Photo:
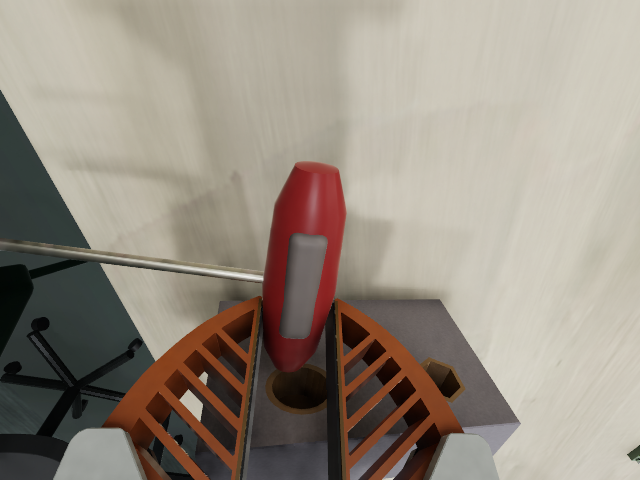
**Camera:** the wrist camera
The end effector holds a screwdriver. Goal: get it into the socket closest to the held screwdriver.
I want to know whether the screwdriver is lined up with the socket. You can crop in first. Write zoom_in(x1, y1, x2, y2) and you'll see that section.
zoom_in(170, 160, 450, 440)
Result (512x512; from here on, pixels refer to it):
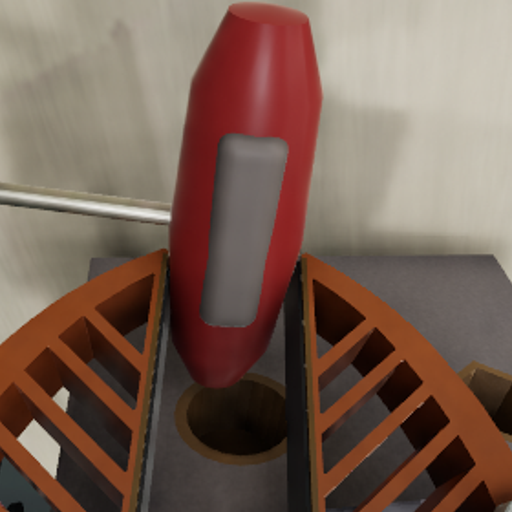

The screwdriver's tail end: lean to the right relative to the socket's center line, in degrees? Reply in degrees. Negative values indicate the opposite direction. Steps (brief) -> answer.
Leading end at [215, 373]
50 mm back along its center line: [241, 197]
If it were straight, that would be at [236, 195]
The difference has a component of 5.5 px to the right
At about 5.64 px/mm, that's 5.5 / 5.64 = 1.0 mm
Its tail end leans asin(1.0 / 50) = 1° that way, so its leading end points to the left
So: +1

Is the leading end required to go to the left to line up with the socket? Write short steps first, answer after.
Leading end at [215, 373], socket at [240, 415]
Gap along the axis ≈ 11.9 mm
Pushed straight in, it lands at [211, 405]
Its miss has a component of 29.6 px to the left
Scale that way ≈ 4.29 px/mm
Offset = 29.6 / 4.29 = 6.9 mm
So: No

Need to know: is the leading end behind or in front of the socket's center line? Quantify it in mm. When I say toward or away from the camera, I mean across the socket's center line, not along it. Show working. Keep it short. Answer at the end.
Leading end at [215, 373], socket at [240, 415]
Gap along the axis ≈ 11.9 mm
Pushed straight in, it lands at [211, 405]
Its miss has a component of 5.8 px away from the viewer
Scale that way ≈ 3.95 px/mm
Offset = 5.8 / 3.95 = 1.5 mm
So: Behind, 1.5 mm

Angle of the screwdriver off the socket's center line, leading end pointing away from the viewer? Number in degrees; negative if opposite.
0

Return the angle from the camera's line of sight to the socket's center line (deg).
33 degrees

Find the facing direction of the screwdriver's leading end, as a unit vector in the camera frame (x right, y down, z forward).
[-0.15, 0.83, 0.53]

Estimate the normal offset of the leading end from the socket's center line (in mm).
7.1 mm
